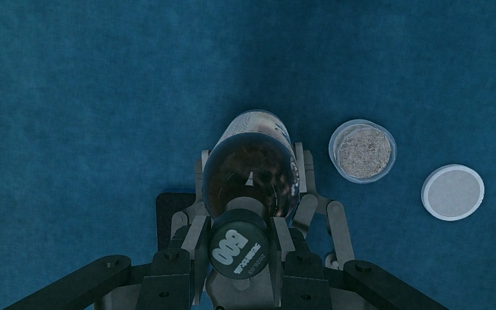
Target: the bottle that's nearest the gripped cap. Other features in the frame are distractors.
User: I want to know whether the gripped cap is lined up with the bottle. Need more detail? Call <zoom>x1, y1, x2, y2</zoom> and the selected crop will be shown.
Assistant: <zoom>190, 170, 310, 290</zoom>
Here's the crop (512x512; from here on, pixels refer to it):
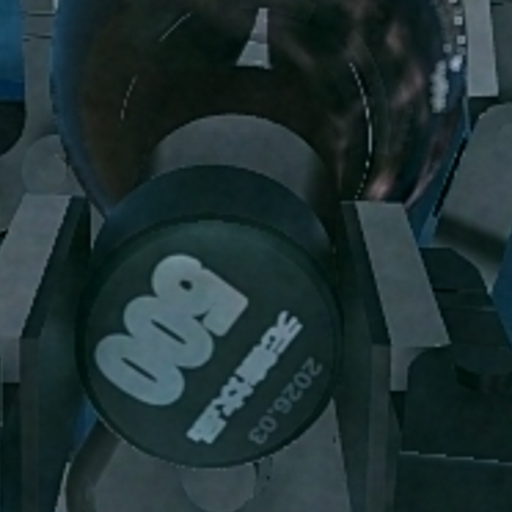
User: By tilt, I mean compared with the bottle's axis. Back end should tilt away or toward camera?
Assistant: away
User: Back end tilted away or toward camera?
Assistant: toward
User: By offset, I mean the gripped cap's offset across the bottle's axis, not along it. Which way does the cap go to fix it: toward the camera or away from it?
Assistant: Toward the camera, 5.1 mm.
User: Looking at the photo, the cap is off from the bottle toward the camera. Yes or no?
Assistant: No
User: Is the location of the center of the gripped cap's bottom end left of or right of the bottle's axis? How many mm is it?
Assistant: Left, 1.2 mm
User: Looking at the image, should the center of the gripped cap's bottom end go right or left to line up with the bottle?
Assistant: Right
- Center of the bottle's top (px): (234, 211)
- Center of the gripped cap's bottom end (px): (212, 282)
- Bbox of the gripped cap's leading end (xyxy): [87, 163, 337, 396]
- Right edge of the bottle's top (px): (337, 228)
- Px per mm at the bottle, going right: 8.6
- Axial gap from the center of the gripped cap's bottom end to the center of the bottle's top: 8.3 mm
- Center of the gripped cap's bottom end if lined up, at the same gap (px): (229, 243)
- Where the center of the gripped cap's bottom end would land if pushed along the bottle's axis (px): (218, 248)
